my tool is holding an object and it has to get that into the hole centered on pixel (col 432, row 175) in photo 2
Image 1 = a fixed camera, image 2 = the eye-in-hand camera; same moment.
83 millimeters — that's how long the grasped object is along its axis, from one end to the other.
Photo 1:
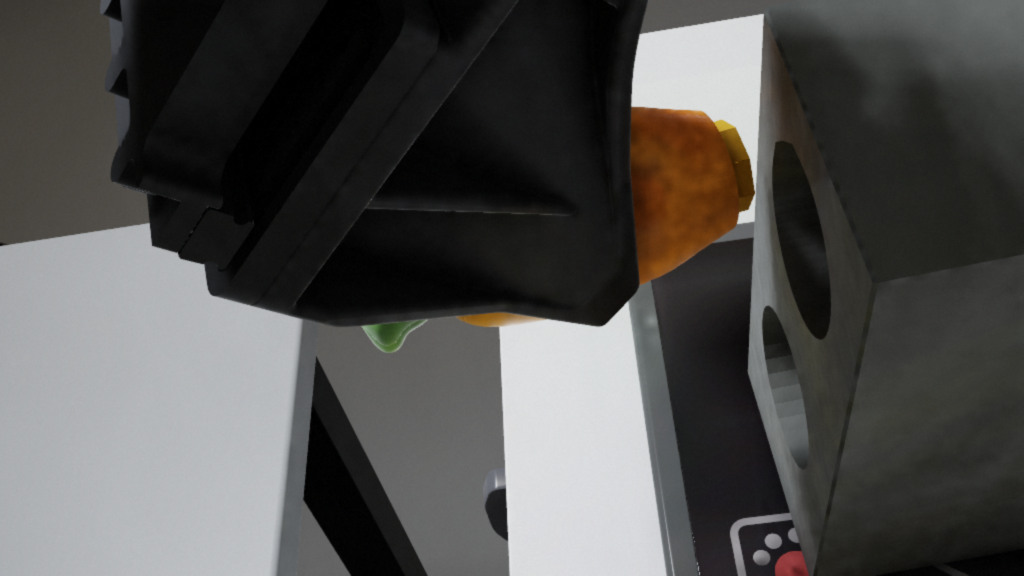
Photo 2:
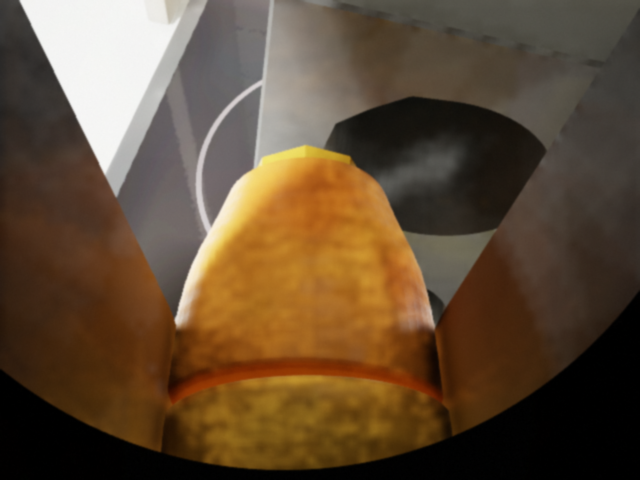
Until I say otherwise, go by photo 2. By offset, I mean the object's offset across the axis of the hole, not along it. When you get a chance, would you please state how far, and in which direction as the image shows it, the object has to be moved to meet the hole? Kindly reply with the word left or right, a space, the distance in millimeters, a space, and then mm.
right 20.1 mm
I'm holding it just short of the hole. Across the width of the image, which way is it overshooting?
To the left.
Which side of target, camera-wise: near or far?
Near.
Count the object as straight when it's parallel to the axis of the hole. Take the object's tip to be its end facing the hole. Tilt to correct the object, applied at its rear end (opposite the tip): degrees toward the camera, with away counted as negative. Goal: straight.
-3°
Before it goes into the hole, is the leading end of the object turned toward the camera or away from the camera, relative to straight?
away
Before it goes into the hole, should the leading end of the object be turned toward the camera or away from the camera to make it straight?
toward
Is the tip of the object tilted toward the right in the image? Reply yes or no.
no
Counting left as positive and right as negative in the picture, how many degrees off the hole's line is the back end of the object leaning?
-9°
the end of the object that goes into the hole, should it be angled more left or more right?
right
